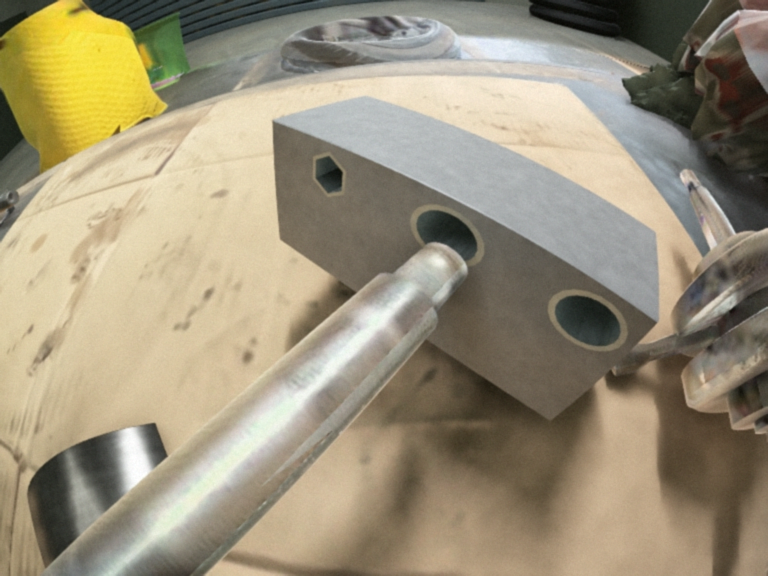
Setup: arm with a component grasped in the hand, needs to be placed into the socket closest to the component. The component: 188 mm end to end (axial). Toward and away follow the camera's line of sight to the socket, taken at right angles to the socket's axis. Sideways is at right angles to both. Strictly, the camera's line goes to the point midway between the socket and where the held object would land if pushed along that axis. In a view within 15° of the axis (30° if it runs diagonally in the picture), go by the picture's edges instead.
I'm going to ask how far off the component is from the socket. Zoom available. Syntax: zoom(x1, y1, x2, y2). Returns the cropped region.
zoom(180, 140, 510, 470)
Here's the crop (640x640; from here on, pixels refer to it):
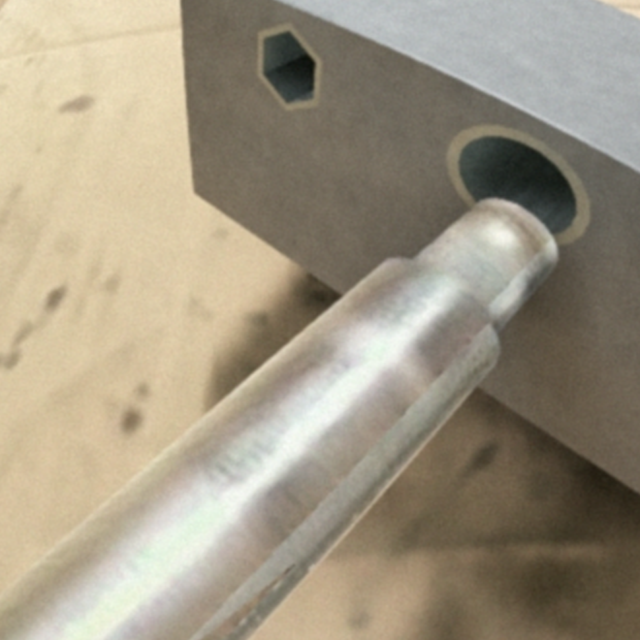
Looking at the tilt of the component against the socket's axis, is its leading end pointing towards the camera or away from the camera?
towards
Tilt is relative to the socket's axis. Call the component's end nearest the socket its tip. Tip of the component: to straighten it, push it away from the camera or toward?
Away
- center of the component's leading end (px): [515, 234]
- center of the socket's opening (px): [515, 186]
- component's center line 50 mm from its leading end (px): [195, 545]
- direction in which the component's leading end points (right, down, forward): [0.61, -0.55, 0.57]
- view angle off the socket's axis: 40°
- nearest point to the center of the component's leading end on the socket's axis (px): [492, 207]
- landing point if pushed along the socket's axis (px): [537, 213]
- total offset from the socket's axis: 4.3 mm
